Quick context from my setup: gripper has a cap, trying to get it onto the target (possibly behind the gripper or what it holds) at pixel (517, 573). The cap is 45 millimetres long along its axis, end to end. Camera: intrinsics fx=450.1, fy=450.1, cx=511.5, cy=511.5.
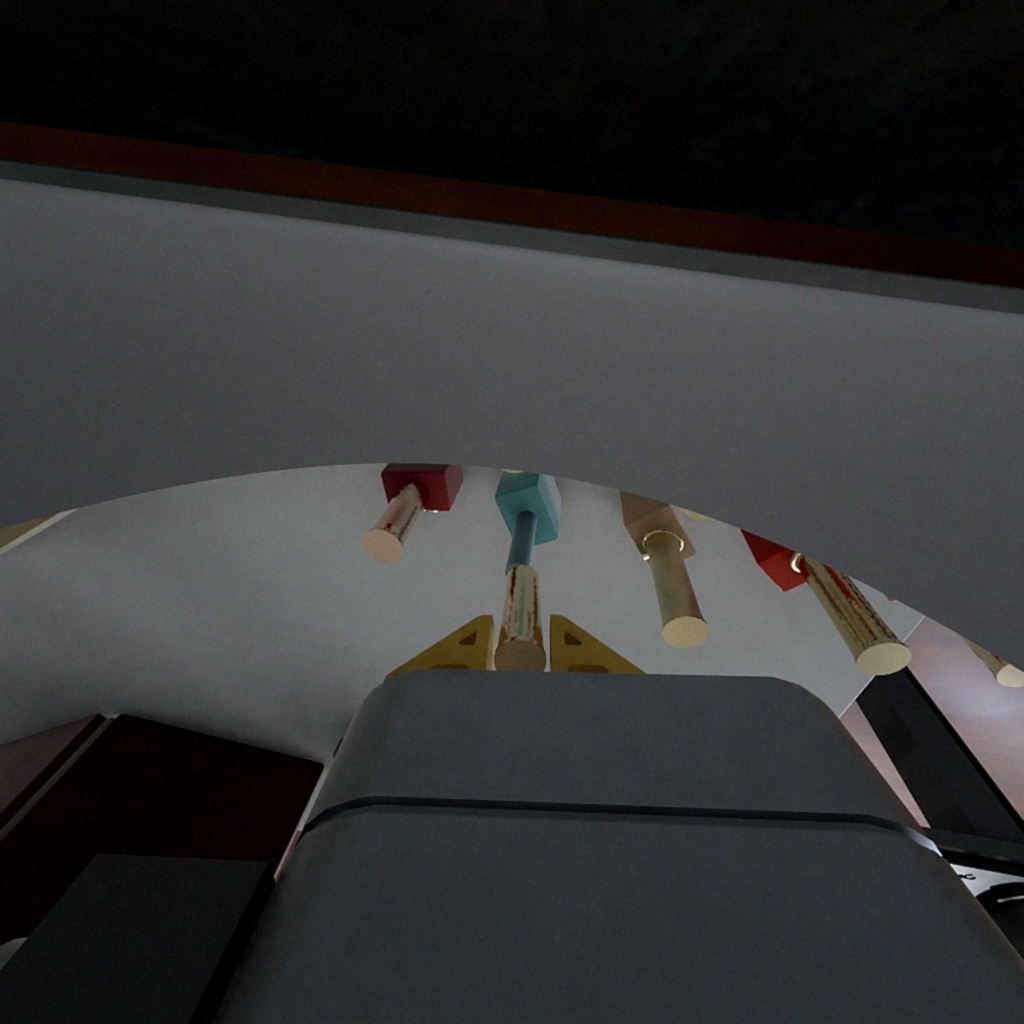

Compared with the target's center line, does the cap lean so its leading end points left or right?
Left
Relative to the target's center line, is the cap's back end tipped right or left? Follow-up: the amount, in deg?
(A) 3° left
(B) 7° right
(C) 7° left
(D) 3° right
D
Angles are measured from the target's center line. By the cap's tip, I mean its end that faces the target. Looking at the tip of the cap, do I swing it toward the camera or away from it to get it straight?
Toward
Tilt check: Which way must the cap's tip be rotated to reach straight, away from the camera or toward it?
The tip must be rotated 11° toward the camera.
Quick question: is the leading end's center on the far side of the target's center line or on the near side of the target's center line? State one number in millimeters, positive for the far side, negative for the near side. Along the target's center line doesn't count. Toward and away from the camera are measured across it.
-1
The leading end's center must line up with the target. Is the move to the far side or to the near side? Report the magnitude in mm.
1 mm to the far side
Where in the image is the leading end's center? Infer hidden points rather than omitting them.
(523, 580)
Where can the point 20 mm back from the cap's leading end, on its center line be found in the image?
(522, 611)
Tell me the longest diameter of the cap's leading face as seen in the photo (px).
34
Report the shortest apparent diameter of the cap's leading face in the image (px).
29
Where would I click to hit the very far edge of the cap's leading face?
(520, 594)
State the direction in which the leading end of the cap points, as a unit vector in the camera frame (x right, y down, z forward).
[0.04, -0.37, 0.93]
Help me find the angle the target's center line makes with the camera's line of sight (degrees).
40
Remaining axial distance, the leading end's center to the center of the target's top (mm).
4 mm
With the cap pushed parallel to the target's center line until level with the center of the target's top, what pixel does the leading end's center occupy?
(524, 572)
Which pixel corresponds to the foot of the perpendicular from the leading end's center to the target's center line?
(515, 580)
